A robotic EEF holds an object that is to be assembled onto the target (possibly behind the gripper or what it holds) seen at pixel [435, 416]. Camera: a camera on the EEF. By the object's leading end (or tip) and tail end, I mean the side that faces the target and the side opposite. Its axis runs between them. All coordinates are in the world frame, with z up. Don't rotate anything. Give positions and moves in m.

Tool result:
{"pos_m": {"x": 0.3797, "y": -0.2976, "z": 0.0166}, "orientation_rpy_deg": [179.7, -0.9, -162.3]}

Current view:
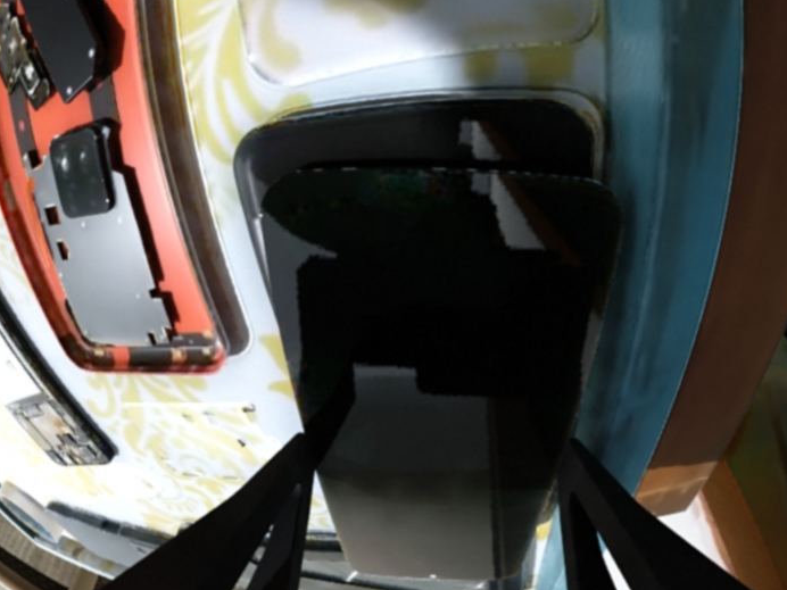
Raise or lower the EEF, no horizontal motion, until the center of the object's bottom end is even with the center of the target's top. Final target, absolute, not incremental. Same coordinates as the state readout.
{"x": 0.3797, "y": -0.2976, "z": 0.0080}
